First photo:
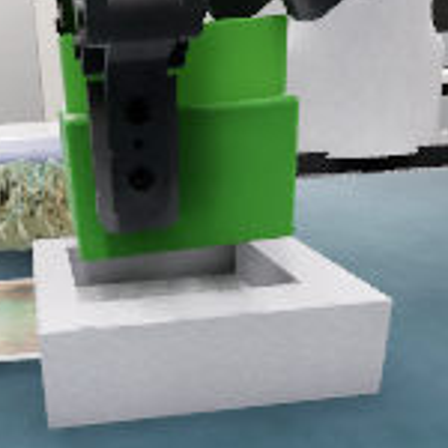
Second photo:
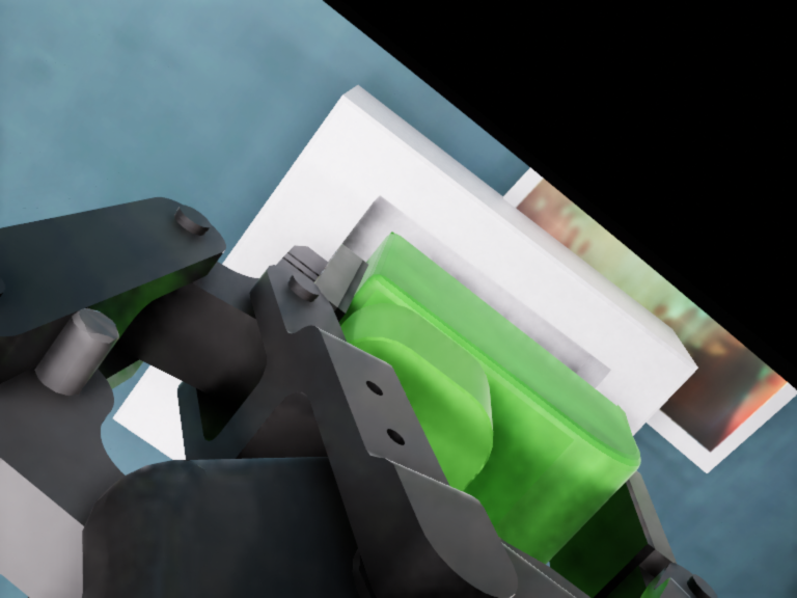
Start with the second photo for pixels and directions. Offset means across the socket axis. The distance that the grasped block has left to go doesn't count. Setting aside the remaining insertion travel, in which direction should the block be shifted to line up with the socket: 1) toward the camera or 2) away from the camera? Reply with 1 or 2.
1
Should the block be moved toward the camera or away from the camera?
toward the camera
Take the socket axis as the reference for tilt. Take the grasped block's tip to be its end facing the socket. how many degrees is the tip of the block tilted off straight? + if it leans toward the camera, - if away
-2.7°
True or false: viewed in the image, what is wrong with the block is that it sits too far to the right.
True
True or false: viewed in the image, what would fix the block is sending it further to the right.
False
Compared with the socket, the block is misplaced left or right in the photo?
Right
